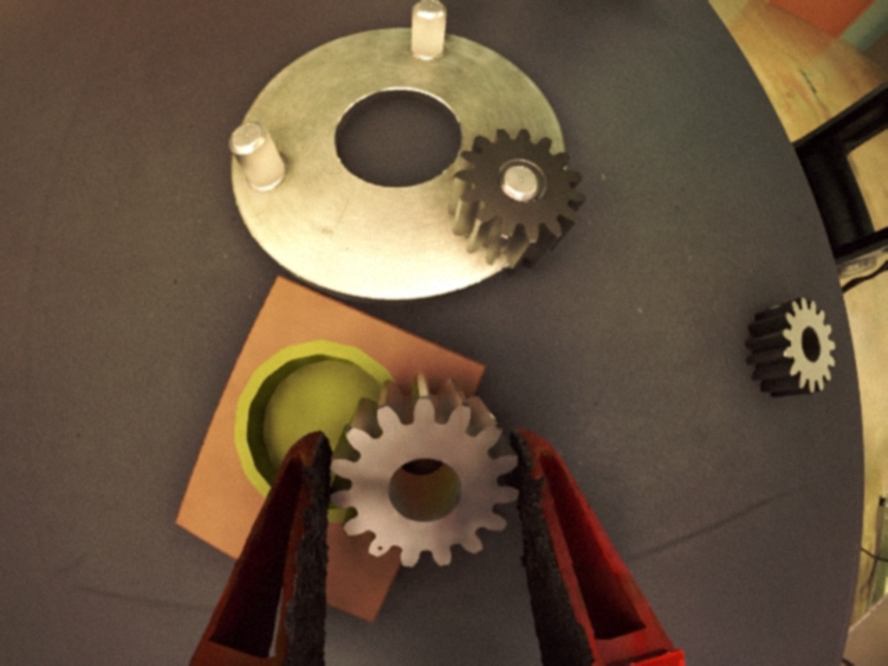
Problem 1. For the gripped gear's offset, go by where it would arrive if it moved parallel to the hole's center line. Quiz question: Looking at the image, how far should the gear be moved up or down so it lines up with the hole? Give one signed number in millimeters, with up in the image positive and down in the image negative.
+3.5 mm

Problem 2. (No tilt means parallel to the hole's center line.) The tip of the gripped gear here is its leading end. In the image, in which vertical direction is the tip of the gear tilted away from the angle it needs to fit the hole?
Up

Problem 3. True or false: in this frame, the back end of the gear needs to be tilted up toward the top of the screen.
True

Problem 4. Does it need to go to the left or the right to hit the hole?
left
